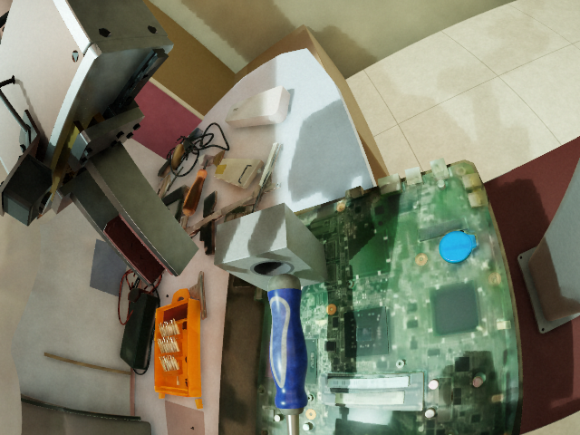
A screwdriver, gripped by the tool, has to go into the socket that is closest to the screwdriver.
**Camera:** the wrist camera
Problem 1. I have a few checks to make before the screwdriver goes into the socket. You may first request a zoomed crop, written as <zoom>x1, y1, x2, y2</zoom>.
<zoom>180, 250, 360, 430</zoom>
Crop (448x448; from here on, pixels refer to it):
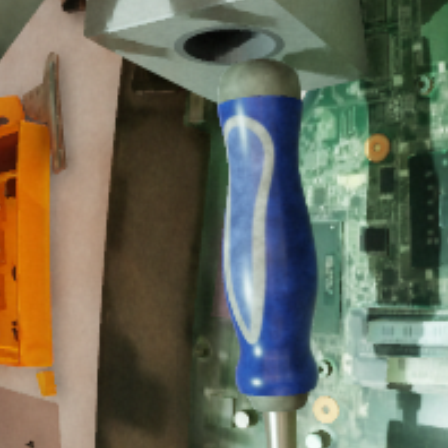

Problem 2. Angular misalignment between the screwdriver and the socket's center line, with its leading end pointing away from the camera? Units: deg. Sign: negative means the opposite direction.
-4

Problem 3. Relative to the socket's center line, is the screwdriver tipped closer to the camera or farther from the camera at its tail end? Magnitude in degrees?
farther, 4°
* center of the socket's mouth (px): (229, 47)
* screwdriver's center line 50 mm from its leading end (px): (268, 245)
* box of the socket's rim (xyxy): [183, 29, 274, 62]
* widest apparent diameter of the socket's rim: 92 px
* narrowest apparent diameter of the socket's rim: 34 px
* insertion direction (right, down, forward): [-0.05, -0.84, 0.54]
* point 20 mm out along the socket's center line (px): (231, 116)
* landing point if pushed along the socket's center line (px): (257, 48)
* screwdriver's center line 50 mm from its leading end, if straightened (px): (267, 244)
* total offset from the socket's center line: 7.9 mm
